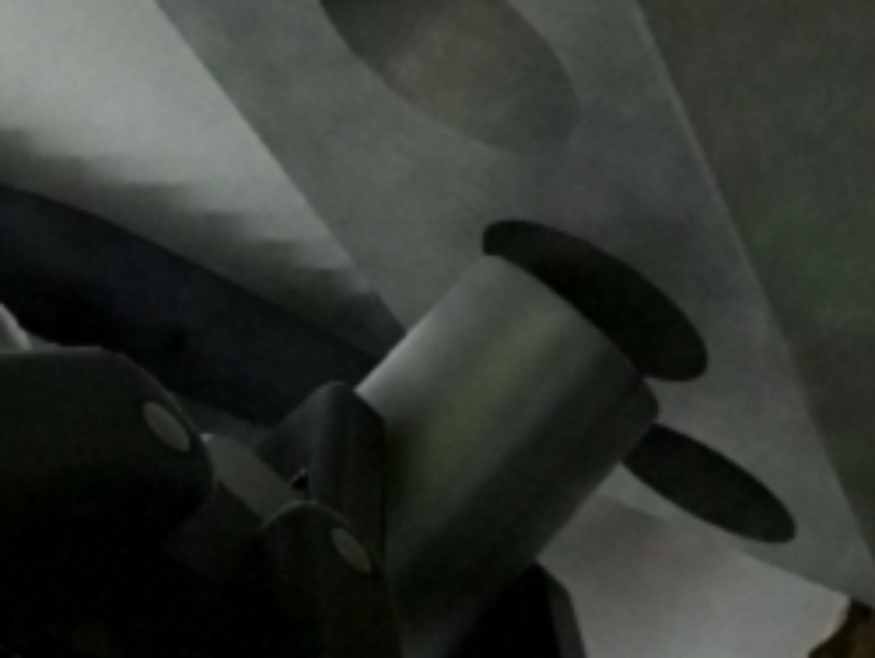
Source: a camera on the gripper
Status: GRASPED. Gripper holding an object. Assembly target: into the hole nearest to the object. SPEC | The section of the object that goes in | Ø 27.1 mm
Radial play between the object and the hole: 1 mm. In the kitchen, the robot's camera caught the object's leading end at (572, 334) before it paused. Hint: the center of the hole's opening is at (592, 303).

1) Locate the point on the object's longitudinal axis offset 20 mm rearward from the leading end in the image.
(452, 466)
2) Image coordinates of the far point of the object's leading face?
(564, 352)
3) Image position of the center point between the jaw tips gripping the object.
(384, 546)
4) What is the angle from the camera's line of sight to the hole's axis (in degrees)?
68.8°
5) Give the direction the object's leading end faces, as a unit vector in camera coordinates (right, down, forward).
[0.67, -0.73, 0.14]
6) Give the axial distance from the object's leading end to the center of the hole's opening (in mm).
4 mm
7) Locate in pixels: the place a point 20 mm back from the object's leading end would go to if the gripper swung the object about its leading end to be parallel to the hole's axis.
(478, 480)
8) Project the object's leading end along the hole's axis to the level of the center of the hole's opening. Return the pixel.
(589, 307)
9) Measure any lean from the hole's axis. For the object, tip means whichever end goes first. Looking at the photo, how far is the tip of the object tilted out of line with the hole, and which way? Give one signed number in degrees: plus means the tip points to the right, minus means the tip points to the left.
9.4°
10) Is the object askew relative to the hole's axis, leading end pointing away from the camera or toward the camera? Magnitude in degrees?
Toward, 9.7°
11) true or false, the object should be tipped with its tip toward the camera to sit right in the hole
false
